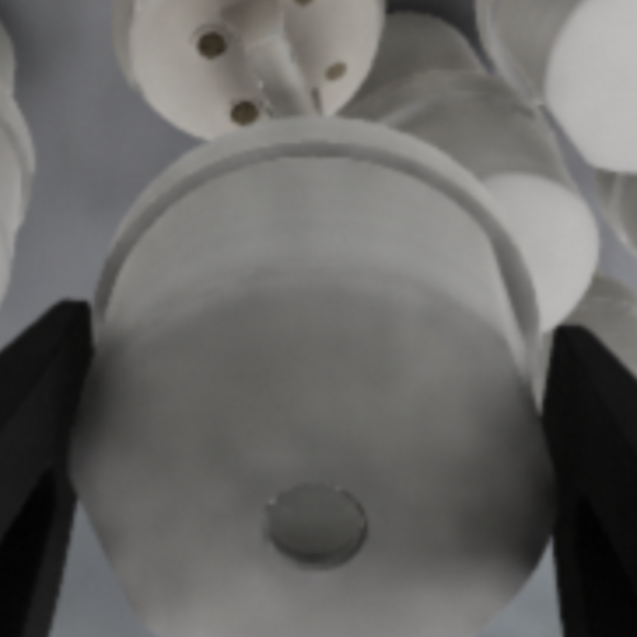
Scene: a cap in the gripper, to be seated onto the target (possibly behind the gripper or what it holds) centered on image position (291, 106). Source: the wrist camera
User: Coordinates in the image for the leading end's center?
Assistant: (315, 314)

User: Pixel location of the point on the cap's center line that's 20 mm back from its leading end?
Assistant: (315, 436)

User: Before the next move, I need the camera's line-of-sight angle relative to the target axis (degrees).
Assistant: 37 degrees

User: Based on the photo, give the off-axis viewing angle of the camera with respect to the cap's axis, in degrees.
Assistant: 34 degrees

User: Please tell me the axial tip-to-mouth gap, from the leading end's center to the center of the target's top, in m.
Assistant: 0.041 m

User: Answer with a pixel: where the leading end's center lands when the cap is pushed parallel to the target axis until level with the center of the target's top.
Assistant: (263, 110)

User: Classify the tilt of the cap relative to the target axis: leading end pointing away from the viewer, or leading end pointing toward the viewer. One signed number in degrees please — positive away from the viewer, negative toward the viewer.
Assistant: 15

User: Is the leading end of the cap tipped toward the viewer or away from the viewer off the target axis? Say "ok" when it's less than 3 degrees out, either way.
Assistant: away

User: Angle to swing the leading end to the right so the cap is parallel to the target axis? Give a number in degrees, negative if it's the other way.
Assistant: -8

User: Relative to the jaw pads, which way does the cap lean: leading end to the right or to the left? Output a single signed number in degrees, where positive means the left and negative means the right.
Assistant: 1
